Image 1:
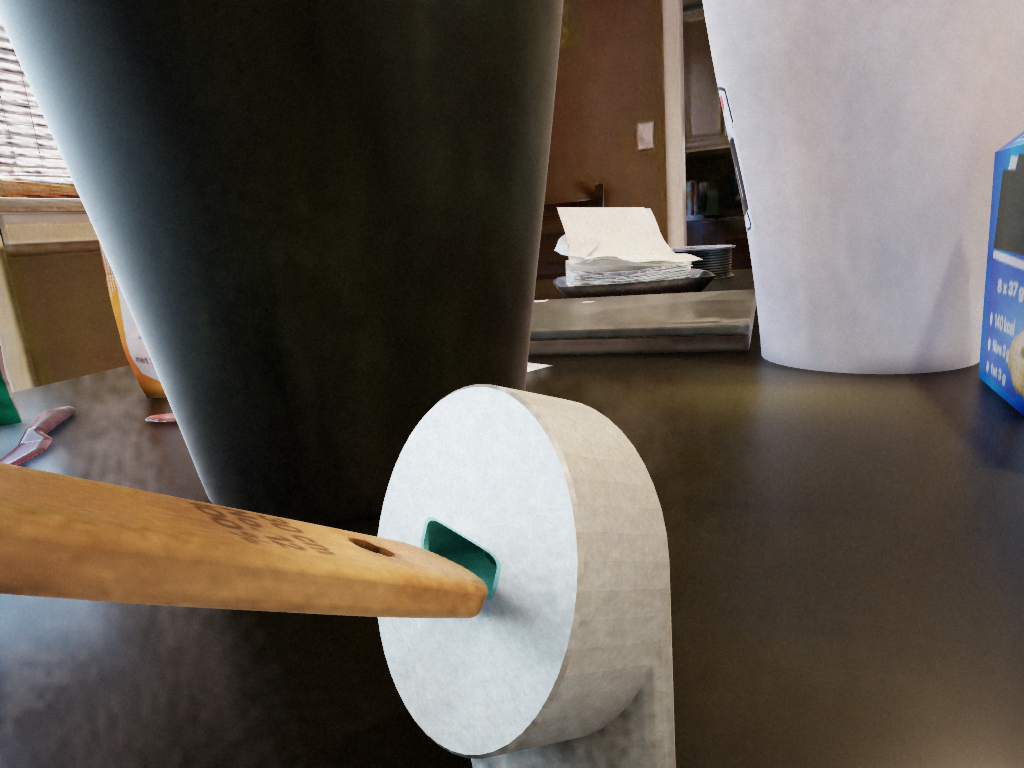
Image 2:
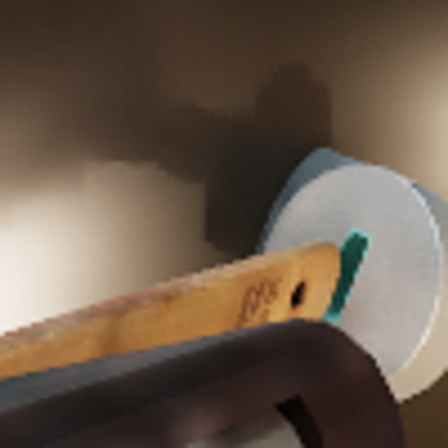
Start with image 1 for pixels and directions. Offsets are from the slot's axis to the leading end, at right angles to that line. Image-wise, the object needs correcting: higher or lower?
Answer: Higher
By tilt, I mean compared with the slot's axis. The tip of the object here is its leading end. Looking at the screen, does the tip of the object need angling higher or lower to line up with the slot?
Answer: Higher
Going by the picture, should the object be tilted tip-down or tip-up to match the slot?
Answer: tip-up
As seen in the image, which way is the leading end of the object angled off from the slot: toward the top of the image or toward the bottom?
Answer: bottom
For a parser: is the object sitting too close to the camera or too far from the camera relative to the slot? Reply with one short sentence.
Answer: It is too close to the camera.
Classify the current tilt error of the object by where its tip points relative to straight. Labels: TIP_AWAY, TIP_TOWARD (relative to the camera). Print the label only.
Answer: TIP_AWAY
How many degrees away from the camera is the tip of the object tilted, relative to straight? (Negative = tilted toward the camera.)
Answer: 19°
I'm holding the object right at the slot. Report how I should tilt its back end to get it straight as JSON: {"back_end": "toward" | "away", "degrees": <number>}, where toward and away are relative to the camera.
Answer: {"back_end": "away", "degrees": 19}
